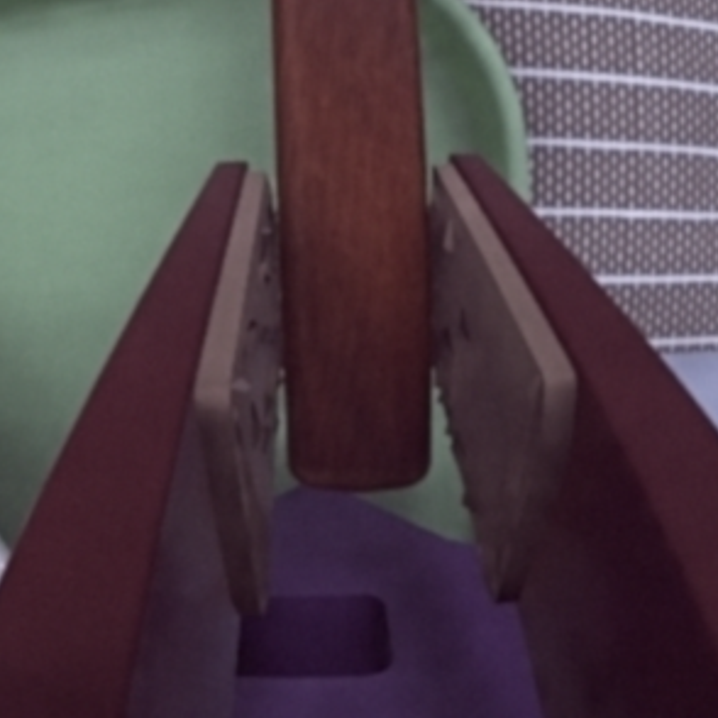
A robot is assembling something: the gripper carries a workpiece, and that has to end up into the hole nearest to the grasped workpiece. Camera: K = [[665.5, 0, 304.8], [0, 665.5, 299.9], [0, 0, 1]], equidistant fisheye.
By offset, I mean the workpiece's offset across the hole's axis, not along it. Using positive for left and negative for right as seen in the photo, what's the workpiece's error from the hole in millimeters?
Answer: -8.6 mm
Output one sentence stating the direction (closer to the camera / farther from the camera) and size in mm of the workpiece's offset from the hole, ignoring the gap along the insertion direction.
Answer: The workpiece is 6.0 mm farther from the camera.
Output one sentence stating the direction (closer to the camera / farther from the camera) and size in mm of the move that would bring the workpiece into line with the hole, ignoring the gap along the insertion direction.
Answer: Move it 6.0 mm closer to the camera.
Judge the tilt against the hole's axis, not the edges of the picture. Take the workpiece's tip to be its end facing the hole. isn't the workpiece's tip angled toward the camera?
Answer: no
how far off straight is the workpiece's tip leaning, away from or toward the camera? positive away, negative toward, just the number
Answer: +4.5°
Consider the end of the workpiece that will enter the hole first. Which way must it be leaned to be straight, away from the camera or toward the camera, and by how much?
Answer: Toward the camera, 4.5°
